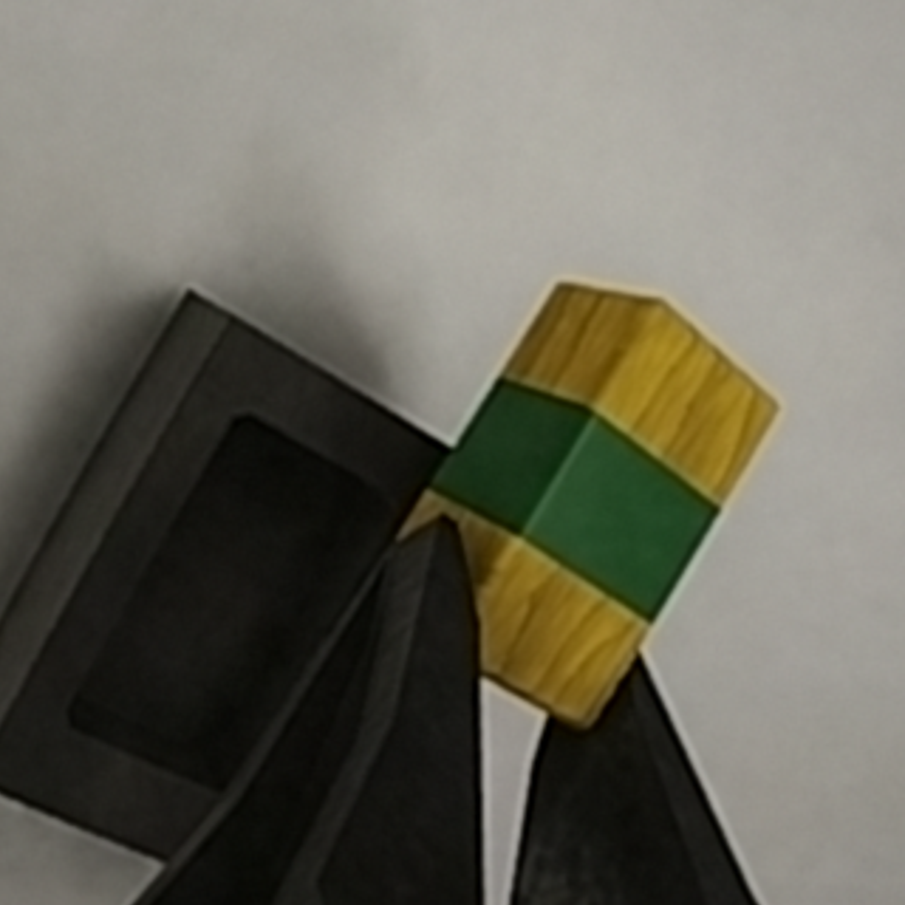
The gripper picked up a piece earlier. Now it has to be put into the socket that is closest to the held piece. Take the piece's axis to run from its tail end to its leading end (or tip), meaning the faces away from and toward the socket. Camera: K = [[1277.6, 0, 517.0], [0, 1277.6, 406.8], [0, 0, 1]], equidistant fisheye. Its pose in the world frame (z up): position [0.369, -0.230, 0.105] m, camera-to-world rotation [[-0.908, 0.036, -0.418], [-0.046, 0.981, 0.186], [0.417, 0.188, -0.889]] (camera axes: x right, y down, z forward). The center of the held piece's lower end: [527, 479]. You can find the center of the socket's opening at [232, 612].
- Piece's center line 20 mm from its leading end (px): [617, 519]
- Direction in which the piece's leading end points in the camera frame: [-0.50, -0.18, 0.85]
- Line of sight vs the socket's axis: 23.4°
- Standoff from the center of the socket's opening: 11 mm
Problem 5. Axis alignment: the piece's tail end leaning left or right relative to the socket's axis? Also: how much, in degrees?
Right, 5.5°
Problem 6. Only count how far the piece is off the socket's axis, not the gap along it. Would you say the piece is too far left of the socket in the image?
No
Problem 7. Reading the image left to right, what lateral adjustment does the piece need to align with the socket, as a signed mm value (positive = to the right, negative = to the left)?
-36 mm
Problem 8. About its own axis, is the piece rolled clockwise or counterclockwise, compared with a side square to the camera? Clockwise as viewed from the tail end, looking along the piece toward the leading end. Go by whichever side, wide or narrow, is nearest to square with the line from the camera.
Clockwise
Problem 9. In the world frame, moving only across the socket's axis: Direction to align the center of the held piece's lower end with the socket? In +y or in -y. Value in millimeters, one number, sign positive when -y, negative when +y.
-18
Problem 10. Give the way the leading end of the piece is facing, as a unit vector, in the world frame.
[0.10, 0.00, -1.00]
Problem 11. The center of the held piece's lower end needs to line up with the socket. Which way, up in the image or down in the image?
Down
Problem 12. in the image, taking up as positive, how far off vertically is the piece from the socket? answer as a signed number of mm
+16 mm
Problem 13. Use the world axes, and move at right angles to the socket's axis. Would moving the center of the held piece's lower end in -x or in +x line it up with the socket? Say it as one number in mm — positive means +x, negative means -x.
35
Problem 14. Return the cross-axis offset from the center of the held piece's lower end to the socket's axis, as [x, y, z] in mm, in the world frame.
[35.5, 18.3, 0.0]
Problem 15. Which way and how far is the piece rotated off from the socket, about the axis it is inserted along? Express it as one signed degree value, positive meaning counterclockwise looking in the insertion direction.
-3.0°
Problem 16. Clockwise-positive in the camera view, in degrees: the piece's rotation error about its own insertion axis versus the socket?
3.0°
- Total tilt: 5.5°
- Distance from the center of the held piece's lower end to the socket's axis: 40 mm
